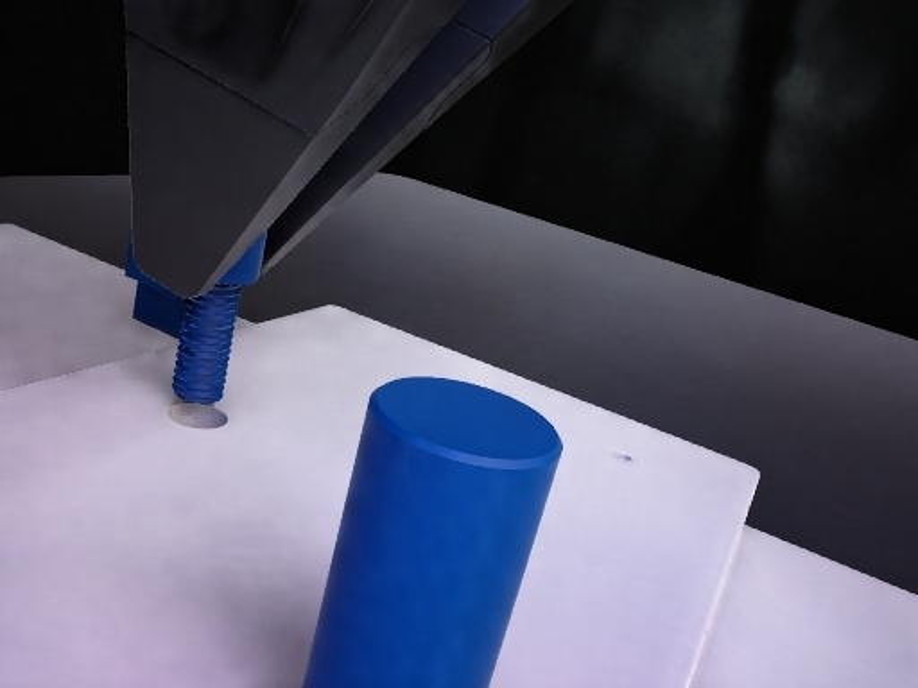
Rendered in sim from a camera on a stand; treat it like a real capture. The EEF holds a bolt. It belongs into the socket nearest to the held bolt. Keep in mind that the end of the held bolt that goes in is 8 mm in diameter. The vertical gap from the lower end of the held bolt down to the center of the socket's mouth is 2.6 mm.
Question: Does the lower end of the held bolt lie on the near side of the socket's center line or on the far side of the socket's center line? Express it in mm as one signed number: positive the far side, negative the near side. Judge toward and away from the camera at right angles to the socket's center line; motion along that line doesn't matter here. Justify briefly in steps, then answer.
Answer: Lower end at [197, 392], socket at [198, 415]
Gap along the axis ≈ 2.6 mm
Pushed straight in, it lands at [194, 407]
Its miss has a component of 7.3 px to the far side
Scale that way ≈ 2.64 px/mm
Offset = 7.3 / 2.64 = 2.8 mm
So: 2.8
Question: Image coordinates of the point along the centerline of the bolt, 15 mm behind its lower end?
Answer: [211, 305]
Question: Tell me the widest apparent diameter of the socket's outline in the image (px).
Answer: 59 px
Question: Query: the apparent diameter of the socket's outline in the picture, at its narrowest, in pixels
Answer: 24 px
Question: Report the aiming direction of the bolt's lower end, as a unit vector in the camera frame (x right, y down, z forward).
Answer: [-0.24, 0.92, 0.31]
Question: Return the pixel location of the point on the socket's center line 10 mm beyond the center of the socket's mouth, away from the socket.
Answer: [208, 357]
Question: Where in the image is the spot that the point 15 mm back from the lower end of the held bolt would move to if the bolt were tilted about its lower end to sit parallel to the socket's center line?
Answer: [212, 305]
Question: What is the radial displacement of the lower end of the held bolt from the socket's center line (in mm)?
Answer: 2.9 mm
